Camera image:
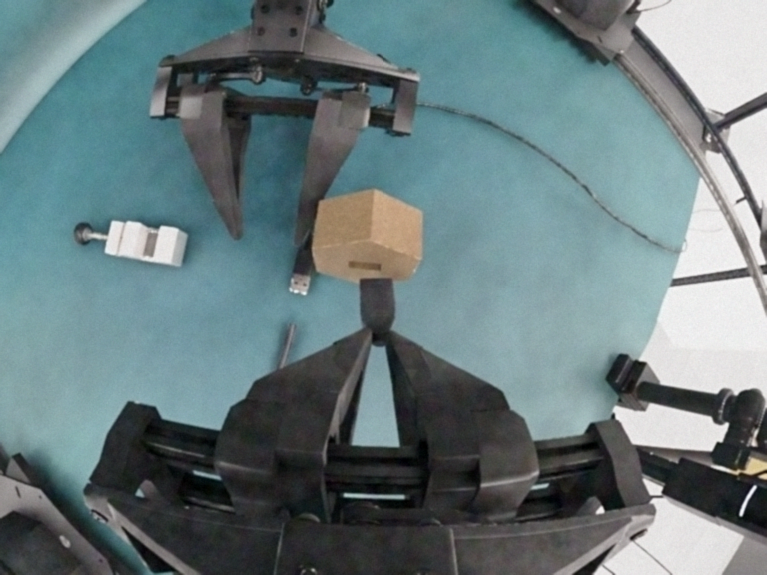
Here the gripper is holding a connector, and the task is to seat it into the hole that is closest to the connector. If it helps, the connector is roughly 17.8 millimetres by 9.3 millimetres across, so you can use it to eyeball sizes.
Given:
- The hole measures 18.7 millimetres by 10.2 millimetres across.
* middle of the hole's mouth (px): (364, 265)
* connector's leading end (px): (375, 281)
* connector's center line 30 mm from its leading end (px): (378, 335)
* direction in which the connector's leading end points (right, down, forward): [-0.06, -0.85, 0.53]
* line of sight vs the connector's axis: 57°
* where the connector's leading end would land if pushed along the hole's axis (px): (377, 262)
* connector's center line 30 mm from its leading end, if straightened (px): (371, 339)
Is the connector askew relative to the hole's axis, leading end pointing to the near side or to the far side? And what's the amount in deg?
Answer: far side, 14°
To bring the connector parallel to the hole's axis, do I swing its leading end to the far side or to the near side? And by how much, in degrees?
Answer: near side, 14°
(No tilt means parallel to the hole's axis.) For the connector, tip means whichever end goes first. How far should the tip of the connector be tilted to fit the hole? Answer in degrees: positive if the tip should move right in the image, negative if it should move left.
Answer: +6°
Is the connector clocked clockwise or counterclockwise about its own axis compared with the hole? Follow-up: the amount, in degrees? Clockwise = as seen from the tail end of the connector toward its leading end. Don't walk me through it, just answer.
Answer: counterclockwise, 2°
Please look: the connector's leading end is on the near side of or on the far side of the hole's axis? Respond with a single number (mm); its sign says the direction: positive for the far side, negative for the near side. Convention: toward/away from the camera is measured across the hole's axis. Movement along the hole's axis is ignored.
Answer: -5.6
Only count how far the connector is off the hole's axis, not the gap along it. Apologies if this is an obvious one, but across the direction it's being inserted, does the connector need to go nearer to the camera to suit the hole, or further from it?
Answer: further
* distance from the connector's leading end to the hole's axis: 8.4 mm
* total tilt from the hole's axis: 15°
